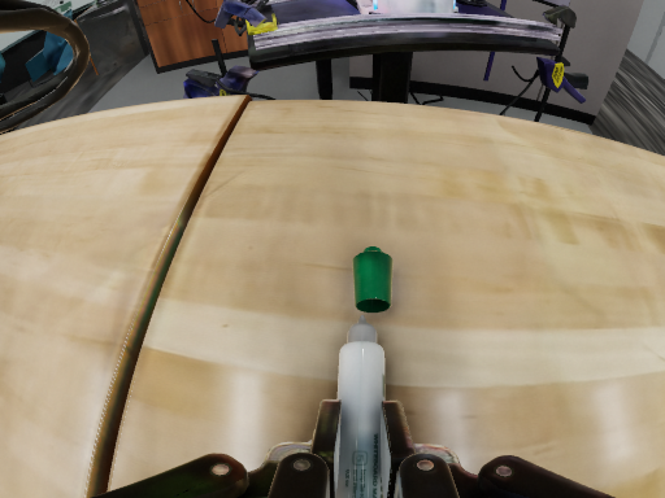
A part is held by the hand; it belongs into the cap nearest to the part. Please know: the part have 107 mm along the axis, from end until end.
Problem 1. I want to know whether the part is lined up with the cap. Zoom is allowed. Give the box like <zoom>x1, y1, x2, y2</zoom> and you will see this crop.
<zoom>270, 260, 430, 420</zoom>
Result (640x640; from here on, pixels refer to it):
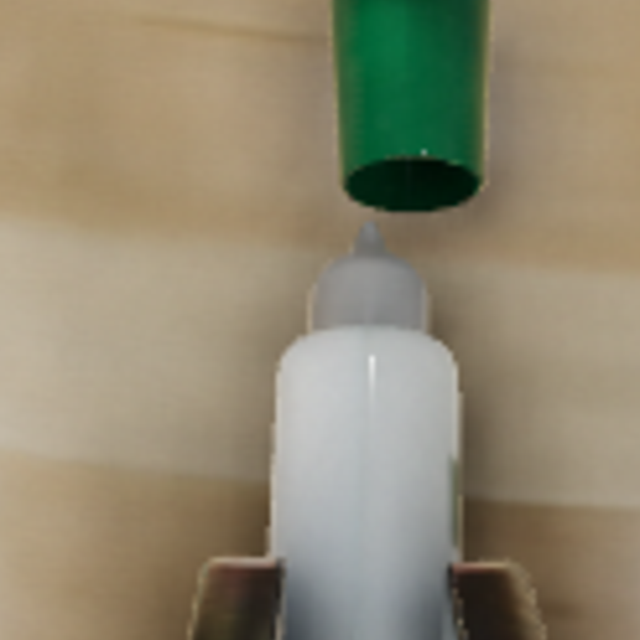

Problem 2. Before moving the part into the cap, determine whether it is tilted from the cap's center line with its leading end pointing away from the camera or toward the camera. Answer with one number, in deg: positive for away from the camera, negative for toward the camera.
5
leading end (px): [369, 222]
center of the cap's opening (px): [411, 185]
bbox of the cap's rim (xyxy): [345, 157, 477, 211]
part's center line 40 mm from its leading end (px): [362, 599]
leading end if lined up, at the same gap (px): [411, 214]
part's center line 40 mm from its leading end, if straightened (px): [359, 605]
